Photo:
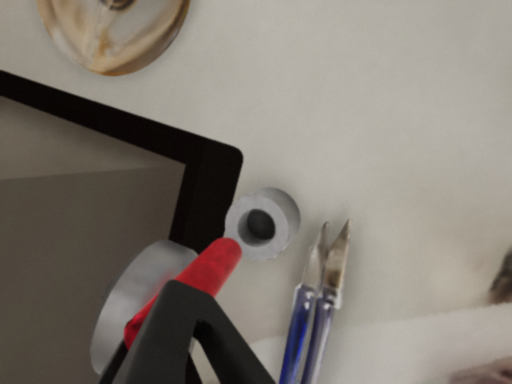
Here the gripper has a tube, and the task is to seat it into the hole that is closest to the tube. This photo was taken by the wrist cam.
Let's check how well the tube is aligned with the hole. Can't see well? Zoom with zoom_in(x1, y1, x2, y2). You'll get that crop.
zoom_in(170, 170, 330, 330)
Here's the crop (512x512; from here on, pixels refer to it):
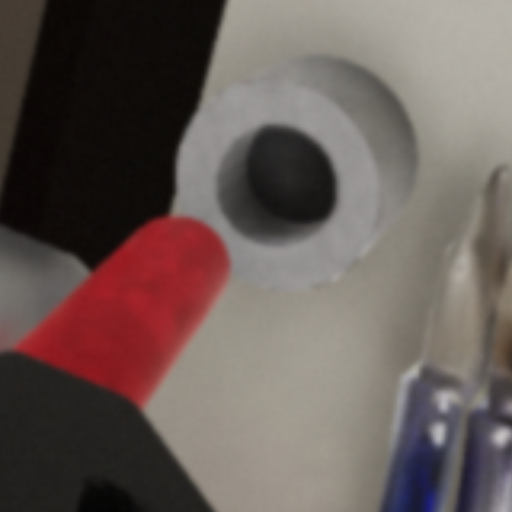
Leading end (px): [177, 265]
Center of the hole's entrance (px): [275, 186]
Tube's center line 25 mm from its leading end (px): [99, 356]
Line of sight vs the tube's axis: 29.0°
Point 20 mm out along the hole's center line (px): [222, 225]
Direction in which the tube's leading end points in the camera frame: [0.25, -0.24, 0.94]
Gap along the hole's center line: 31.8 mm
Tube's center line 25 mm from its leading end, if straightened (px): [78, 338]
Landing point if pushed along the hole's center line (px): [268, 197]
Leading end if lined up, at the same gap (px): [185, 252]
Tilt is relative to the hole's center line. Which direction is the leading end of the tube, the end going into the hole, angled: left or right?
left
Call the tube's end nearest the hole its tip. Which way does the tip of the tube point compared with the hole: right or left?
Left
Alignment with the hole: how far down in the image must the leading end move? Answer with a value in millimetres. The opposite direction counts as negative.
-1.7
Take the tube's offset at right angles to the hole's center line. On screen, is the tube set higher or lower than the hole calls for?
lower
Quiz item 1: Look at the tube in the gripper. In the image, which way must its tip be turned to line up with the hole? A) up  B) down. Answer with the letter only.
B
